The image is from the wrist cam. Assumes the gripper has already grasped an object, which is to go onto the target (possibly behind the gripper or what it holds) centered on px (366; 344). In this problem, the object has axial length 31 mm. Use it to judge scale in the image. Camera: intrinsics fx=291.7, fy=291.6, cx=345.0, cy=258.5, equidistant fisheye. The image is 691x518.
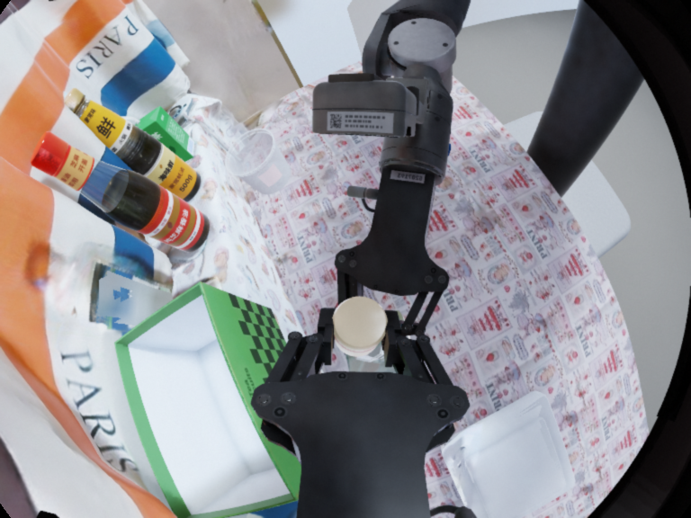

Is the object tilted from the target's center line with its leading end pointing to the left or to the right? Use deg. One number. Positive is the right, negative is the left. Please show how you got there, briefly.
Leading end at [357, 333]
30 mm back along its center line: [360, 321]
If it were straight, that would be at [345, 332]
The difference has a component of 14.3 px to the right
At about 1.79 px/mm, that's 14.3 / 1.79 = 8.0 mm
Its rear end leans asin(8.0 / 30) = 15° that way, so its leading end points to the left
=> -15
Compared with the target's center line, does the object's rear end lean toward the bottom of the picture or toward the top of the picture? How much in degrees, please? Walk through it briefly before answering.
Leading end at [357, 333]
30 mm back along its center line: [360, 321]
If it were straight, that would be at [345, 332]
The difference has a component of 10.3 px toward the top of the picture
At about 1.82 px/mm, that's 10.3 / 1.82 = 5.7 mm
Its rear end leans asin(5.7 / 30) = 11° that way, so its leading end points toward the bottom of the picture
=> 11° up
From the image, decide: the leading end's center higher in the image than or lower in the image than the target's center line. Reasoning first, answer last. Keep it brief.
Leading end at [357, 333], target at [366, 344]
Gap along the axis ≈ 5.7 mm
Pushed straight on, it lands at [358, 333]
Its miss has a component of 10.2 px toward the top of the picture
Scale that way ≈ 1.5 px/mm
Offset = 10.2 / 1.5 = 6.8 mm
=> Higher
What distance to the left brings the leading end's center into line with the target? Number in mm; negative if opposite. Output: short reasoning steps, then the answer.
Leading end at [357, 333], target at [366, 344]
Gap along the axis ≈ 5.7 mm
Pushed straight on, it lands at [358, 333]
Its miss has a component of 7.3 px to the left
Scale that way ≈ 1.49 px/mm
Offset = 7.3 / 1.49 = 4.9 mm
=> -4.9
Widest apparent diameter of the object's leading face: 46 px
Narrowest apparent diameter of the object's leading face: 45 px
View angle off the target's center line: 11°
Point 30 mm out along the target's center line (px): [356, 344]
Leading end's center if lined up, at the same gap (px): [364, 344]
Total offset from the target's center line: 8.4 mm
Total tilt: 19°
